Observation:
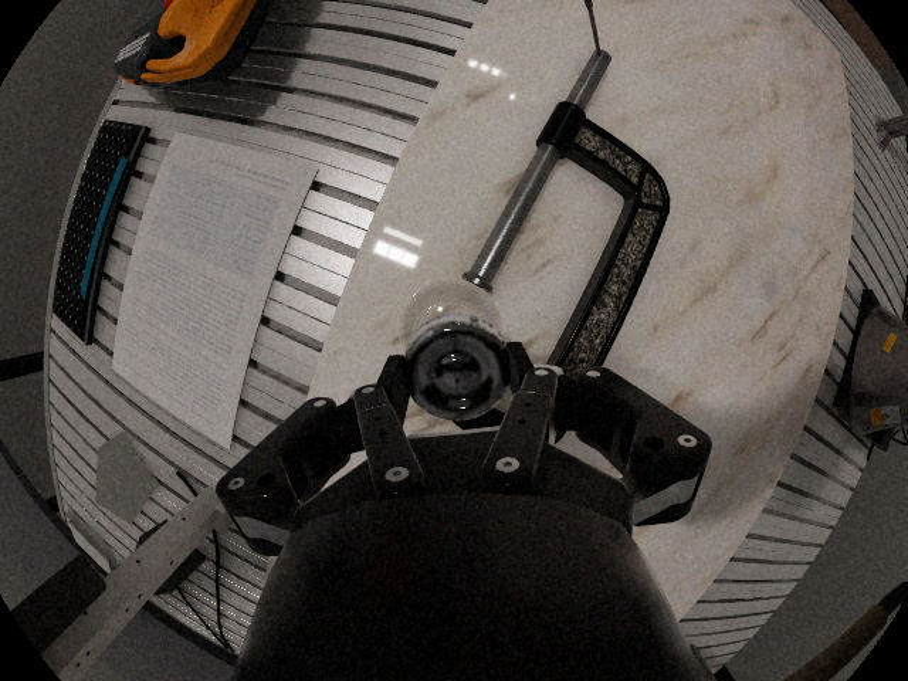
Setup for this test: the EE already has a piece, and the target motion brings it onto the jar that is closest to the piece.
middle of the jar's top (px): [450, 339]
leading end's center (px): [457, 363]
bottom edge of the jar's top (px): [450, 377]
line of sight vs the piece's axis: 23°
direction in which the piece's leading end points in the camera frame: [0.01, -0.32, 0.95]
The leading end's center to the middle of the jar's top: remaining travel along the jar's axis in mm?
Can't tell exactly from nearly end-on: roughly 37 to 60 mm. A look from the side would help.
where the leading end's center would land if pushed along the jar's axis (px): [456, 350]
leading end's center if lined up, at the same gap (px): [450, 349]
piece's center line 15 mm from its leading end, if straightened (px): [457, 369]
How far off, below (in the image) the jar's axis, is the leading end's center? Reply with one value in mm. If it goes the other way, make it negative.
7
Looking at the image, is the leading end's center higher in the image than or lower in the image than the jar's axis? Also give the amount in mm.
lower, 7 mm
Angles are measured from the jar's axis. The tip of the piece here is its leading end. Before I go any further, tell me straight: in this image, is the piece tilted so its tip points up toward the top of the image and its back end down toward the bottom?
Yes
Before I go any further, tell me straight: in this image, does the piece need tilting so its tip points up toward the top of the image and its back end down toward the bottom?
No
